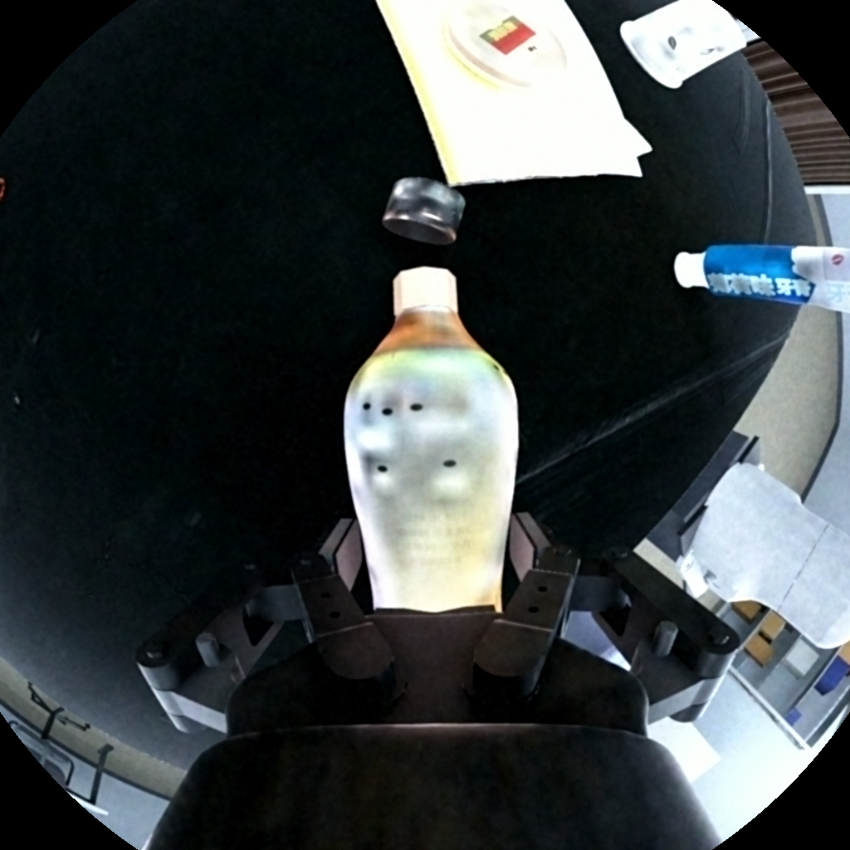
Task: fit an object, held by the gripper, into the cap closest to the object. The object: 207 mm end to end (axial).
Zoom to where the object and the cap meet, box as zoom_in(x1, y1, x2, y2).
zoom_in(260, 180, 600, 520)
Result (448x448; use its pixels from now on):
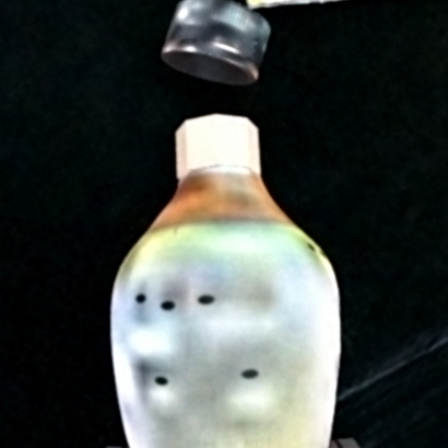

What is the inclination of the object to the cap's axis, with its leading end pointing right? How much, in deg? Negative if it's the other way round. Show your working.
Leading end at (216, 129)
50 mm back along its center line: (223, 288)
If it were straight, that would be at (176, 280)
The difference has a component of 45.2 px right
At about 3.2 px/mm, that's 45.2 / 3.2 = 14.1 mm
Its rear end leans asin(14.1 / 50) = 16° that way, so its leading end points left
Answer: -16

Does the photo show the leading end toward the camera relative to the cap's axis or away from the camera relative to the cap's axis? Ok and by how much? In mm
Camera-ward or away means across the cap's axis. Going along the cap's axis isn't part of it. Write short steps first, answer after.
Leading end at (216, 129), cap at (208, 67)
Gap along the axis ≈ 19.1 mm
Pushed straight in, it lands at (232, 73)
Its miss has a component of 0.6 px toward the camera
Scale that way ≈ 0.79 px/mm
Offset = 0.6 / 0.79 = 0.8 mm
Answer: 0.8 mm toward

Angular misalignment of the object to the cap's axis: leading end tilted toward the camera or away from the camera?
away
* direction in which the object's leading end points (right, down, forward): [-0.04, -1.00, -0.06]
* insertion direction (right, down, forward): [0.26, -0.93, -0.26]
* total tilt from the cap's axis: 21°
